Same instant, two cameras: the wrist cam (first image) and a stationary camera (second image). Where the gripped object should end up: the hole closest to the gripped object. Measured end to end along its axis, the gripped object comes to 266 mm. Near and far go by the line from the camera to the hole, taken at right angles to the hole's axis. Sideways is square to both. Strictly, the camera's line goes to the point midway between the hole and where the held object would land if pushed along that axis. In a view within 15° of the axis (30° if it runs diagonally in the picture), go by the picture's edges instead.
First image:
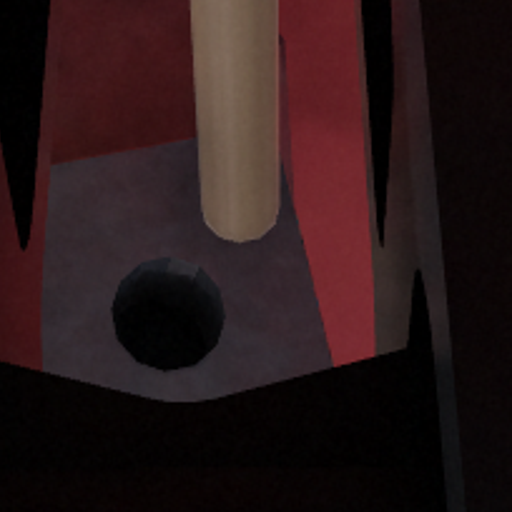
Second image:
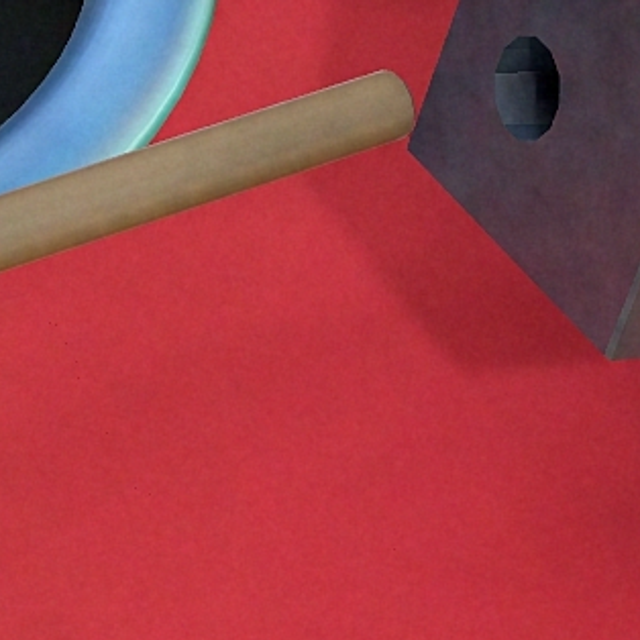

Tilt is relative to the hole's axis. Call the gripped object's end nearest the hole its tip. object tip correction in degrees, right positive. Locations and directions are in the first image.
-11

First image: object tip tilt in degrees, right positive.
11

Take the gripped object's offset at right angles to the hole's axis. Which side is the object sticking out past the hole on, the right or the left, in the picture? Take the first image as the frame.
right

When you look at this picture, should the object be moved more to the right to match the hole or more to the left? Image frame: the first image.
left

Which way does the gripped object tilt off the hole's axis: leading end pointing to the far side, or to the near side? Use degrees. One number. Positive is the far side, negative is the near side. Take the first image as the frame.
-10

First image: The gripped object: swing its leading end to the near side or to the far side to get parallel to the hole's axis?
far side

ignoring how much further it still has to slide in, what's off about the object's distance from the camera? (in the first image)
it's too far

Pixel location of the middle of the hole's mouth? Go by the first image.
[168, 313]

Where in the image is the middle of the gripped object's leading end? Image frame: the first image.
[240, 209]

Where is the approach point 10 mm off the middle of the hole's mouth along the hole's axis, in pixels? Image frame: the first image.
[178, 285]

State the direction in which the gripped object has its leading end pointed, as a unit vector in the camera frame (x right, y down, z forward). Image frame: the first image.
[0.02, 0.65, 0.76]

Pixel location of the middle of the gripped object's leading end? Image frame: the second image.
[397, 102]

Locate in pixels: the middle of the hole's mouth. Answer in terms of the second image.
[526, 88]

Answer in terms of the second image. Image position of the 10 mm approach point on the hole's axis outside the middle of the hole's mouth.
[442, 90]

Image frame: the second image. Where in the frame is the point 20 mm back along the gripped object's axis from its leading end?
[221, 160]

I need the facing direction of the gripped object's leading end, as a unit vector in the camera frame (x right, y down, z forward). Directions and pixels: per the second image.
[0.81, -0.32, 0.50]

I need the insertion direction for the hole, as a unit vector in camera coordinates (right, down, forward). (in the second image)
[0.79, -0.09, 0.60]

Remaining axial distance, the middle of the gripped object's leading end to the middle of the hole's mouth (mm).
8.7 mm

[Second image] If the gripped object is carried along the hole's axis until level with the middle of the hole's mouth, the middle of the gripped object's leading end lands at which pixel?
[469, 100]

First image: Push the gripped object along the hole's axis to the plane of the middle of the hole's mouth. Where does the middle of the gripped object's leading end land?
[229, 236]
